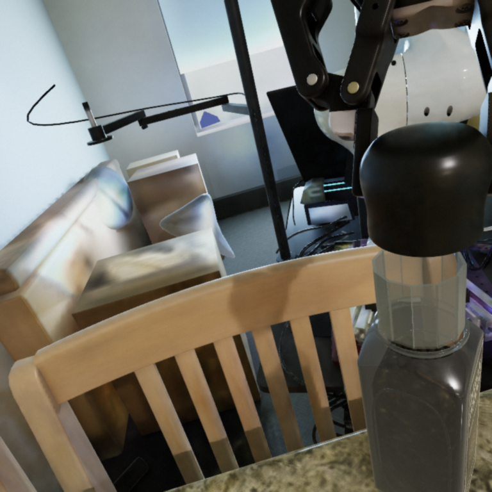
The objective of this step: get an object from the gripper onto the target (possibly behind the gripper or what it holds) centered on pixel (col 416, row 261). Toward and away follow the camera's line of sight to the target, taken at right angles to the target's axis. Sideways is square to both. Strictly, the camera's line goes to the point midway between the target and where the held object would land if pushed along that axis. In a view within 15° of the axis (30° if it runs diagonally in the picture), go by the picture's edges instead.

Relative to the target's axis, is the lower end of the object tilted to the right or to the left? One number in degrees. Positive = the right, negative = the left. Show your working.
Lower end at (422, 226)
30 mm back along its center line: (421, 164)
If it were straight, that would be at (420, 162)
The difference has a component of 1.2 px to the right
At about 2.73 px/mm, that's 1.2 / 2.73 = 0.4 mm
Its back end leans asin(0.4 / 30) = 1° that way, so its lower end points to the left
Final answer: -1

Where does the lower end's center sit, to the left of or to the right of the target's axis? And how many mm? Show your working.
Lower end at (422, 226), target at (416, 261)
Gap along the axis ≈ 18.2 mm
Pushed straight on, it lands at (423, 261)
Its miss has a component of 6.6 px to the right
Scale that way ≈ 2.35 px/mm
Offset = 6.6 / 2.35 = 2.8 mm
Final answer: Right, 2.8 mm

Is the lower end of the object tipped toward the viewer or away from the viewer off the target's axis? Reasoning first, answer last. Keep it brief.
Lower end at (422, 226)
30 mm back along its center line: (421, 164)
If it were straight, that would be at (420, 162)
The difference has a component of 1.8 px toward the viewer
At about 0.79 px/mm, that's 1.8 / 0.79 = 2.3 mm
Its back end leans asin(2.3 / 30) = 4° that way, so its lower end points away from the viewer
Final answer: Away

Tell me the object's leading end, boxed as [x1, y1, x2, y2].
[367, 202, 483, 257]

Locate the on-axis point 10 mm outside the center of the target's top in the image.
(415, 243)

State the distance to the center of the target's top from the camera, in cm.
18.9 cm

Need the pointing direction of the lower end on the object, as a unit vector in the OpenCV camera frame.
[0.25, 0.82, 0.51]

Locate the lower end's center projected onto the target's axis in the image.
(415, 227)

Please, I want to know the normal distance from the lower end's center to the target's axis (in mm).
2.9 mm
